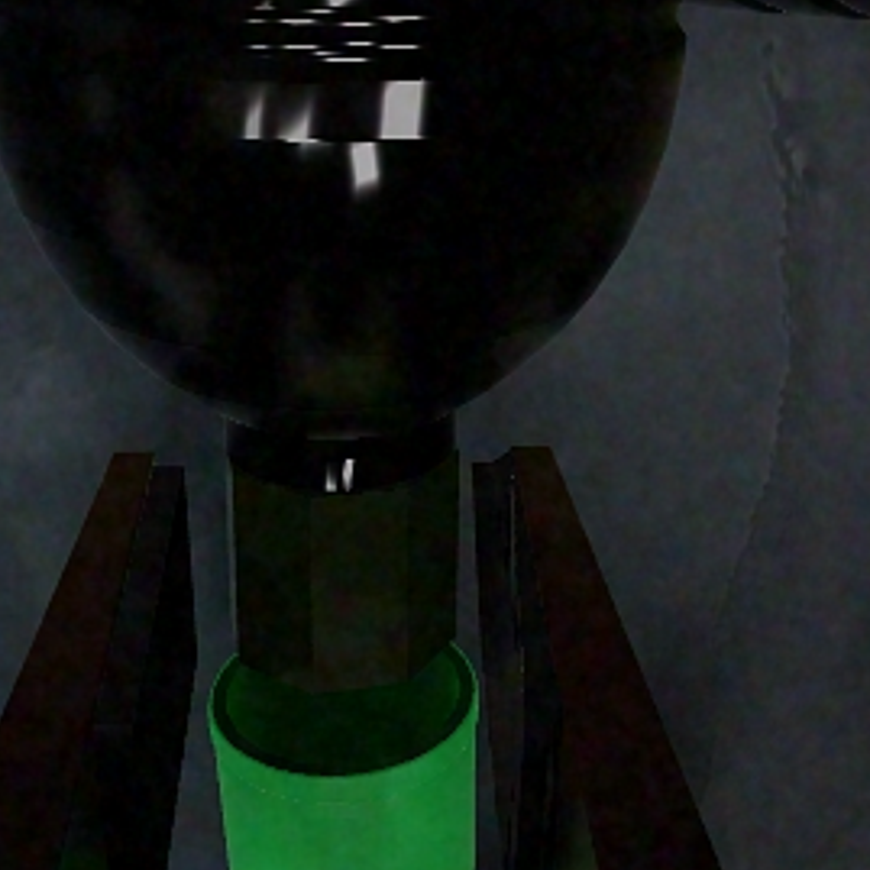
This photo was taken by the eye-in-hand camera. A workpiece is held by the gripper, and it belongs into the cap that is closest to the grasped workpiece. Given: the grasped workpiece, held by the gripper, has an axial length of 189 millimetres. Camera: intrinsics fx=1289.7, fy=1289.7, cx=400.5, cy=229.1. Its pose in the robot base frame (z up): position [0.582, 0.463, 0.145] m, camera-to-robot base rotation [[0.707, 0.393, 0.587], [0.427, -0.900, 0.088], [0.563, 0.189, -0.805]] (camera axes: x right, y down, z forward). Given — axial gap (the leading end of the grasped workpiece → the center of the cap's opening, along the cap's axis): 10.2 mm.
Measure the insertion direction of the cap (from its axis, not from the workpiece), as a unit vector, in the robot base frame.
[0.56, -0.83, -0.01]
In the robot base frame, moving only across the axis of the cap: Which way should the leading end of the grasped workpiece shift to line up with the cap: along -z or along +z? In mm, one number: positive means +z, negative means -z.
-3
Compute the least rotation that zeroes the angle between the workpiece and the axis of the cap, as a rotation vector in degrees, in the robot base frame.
[-1, -1, 2]
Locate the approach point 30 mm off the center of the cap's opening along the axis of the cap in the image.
[330, 443]
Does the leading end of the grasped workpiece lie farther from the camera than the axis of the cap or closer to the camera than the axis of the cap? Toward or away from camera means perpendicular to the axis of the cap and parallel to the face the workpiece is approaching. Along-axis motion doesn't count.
closer
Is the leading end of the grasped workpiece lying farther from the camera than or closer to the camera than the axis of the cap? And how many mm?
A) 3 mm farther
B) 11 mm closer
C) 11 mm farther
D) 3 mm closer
D
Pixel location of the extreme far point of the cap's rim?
[339, 622]
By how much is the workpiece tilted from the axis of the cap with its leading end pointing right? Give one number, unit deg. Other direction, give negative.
-2
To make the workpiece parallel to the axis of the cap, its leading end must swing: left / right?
right
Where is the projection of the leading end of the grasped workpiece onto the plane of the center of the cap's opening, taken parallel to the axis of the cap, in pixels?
[346, 706]
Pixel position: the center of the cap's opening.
[343, 688]
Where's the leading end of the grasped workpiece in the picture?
[341, 625]
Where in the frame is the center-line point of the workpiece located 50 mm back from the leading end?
[335, 174]
